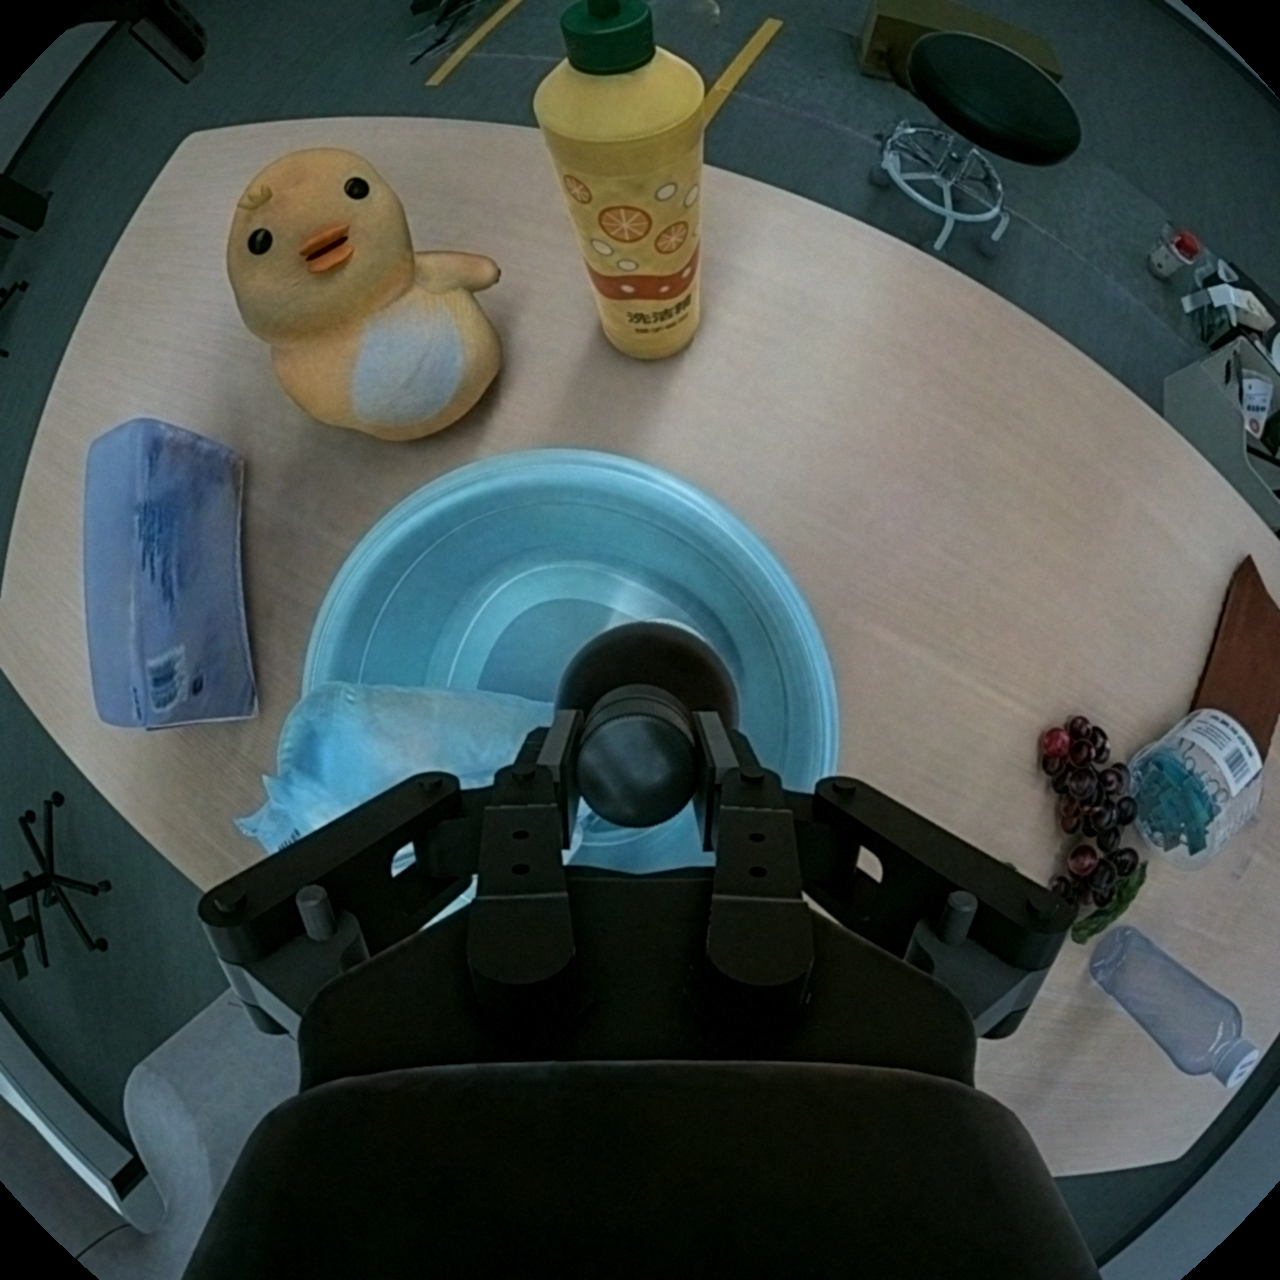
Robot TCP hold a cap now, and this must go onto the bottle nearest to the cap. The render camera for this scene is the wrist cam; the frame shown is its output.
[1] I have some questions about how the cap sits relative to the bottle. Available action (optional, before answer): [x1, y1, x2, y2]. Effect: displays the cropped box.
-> [540, 670, 740, 870]
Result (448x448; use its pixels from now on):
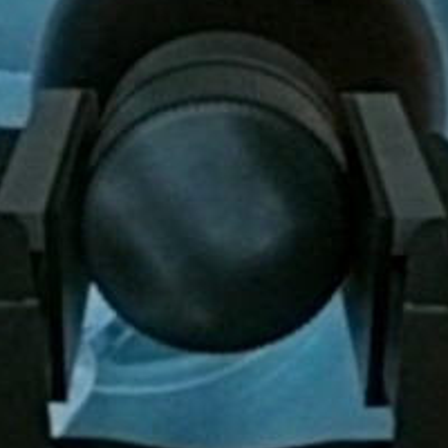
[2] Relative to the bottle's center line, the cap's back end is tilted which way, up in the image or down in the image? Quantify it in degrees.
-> Down, 5°
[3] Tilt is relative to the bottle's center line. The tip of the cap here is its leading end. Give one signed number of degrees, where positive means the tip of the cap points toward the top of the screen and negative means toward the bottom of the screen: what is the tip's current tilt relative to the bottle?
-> 5
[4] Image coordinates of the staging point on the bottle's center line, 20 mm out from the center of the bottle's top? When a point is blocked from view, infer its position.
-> (206, 199)
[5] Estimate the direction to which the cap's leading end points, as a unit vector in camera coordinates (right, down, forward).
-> [0.00, -0.14, 0.99]
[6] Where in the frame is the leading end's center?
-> (217, 180)
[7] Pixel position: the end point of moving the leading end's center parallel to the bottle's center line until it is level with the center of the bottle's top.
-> (224, 159)
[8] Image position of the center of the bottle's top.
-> (221, 158)
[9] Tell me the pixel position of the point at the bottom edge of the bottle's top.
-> (221, 279)
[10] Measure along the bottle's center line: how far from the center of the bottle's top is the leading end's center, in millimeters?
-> Can't tell exactly from nearly end-on: about 5 to 23 mm. A side view would settle it.
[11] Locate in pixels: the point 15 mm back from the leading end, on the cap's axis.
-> (217, 225)
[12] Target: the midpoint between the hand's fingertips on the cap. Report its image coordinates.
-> (216, 186)
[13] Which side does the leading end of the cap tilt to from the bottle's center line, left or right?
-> Left
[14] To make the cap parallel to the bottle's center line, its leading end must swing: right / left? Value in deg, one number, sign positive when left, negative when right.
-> -5
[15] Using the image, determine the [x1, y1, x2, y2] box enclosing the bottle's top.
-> [96, 34, 347, 277]
